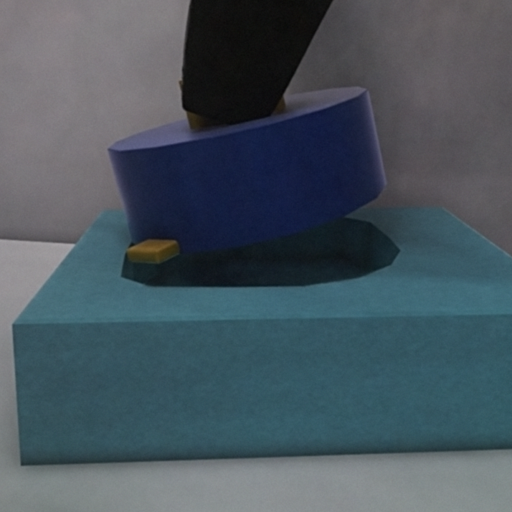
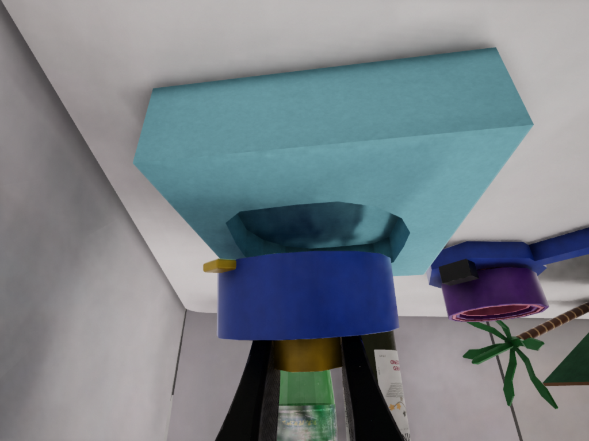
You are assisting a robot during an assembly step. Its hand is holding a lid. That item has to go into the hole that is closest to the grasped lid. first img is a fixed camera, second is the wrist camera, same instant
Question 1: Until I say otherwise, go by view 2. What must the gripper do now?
Swing the lid's back end 13° closer to the camera, pivoting on its leading end. Shift the lid 8 mm right and 1 mm closer to the camera. Then push it straight in.
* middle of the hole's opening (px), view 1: (263, 245)
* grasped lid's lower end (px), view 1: (259, 208)
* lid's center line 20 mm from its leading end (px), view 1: (243, 139)
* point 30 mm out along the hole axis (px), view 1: (263, 134)
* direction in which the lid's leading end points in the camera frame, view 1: [0.22, 0.96, 0.20]
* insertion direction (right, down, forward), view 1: [-0.01, 0.98, 0.18]
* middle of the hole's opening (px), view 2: (321, 245)
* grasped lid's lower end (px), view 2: (303, 265)
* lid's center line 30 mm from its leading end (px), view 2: (307, 339)
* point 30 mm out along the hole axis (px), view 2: (326, 316)
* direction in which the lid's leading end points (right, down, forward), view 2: [-0.05, -0.96, 0.26]
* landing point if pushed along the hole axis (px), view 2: (302, 247)
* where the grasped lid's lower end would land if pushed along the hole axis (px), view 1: (259, 237)
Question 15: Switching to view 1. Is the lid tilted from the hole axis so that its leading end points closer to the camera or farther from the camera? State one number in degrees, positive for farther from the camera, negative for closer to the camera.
1
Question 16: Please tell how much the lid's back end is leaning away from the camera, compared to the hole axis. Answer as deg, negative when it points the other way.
-1
